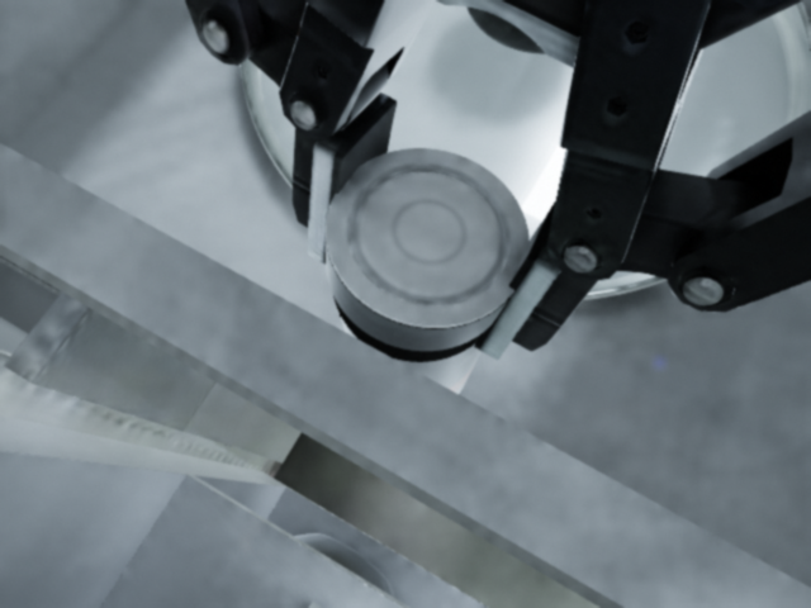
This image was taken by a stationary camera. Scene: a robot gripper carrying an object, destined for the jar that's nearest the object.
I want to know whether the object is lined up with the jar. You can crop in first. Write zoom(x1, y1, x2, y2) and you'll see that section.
zoom(230, 120, 550, 440)
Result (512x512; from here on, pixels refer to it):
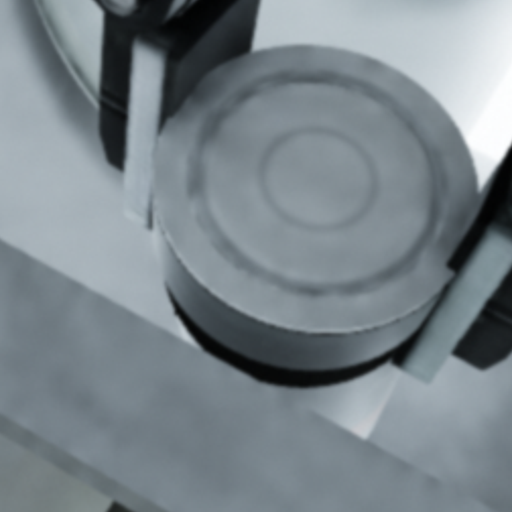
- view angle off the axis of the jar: 21°
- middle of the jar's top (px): [302, 249]
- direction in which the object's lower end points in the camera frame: [-0.11, 0.41, 0.90]
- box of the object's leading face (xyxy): [153, 103, 452, 369]
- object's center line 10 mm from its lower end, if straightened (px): [306, 196]

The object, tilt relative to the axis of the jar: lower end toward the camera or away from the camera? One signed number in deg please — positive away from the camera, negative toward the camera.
-7

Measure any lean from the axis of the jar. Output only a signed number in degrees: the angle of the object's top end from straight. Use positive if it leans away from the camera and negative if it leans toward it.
7
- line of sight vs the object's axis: 30°
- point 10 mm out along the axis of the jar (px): [304, 221]
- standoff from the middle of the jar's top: 9 mm
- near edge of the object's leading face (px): [297, 369]

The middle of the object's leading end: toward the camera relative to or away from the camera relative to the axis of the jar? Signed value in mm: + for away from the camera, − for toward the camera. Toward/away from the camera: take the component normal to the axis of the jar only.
0
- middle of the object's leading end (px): [304, 227]
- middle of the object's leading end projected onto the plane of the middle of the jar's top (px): [303, 250]
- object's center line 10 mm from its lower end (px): [315, 189]

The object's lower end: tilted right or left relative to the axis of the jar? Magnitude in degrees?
left, 6°
